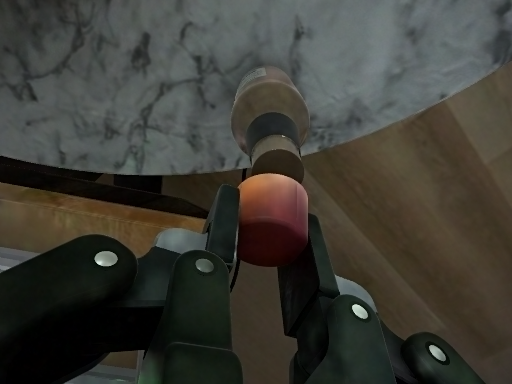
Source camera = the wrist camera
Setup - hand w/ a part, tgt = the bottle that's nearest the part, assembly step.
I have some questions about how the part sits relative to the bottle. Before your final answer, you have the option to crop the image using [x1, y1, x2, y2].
[200, 100, 390, 290]
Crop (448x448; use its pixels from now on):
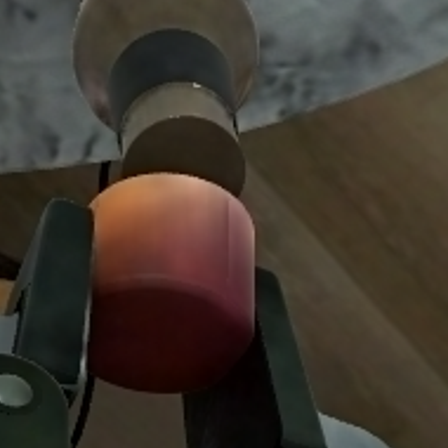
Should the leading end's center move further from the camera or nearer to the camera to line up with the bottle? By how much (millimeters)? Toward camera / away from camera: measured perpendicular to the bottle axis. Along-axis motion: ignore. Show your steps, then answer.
Leading end at [167, 235], bottle at [183, 175]
Gap along the axis ≈ 22.4 mm
Pushed straight on, it lands at [161, 175]
Its miss has a component of 2.8 px nearer to the camera
Scale that way ≈ 5.41 px/mm
Offset = 2.8 / 5.41 = 0.5 mm
=> further, 0.5 mm
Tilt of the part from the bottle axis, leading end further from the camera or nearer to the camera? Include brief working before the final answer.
If it were straight, the part would be seen about 28° from end-on
It's seen about 47° from end-on
Its back end leans 47 - 28 = 19° further from the camera, so its leading end points nearer to the camera
=> nearer
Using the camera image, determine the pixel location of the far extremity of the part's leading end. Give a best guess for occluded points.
[178, 291]
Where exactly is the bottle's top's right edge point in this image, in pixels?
[246, 167]
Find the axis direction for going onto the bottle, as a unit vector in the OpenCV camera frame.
[0.00, -0.44, 0.90]
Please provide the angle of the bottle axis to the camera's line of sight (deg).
23°
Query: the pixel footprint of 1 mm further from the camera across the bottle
5.4
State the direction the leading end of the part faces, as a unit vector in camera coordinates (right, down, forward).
[0.09, -0.71, 0.70]
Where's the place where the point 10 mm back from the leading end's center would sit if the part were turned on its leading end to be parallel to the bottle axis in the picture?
[170, 270]
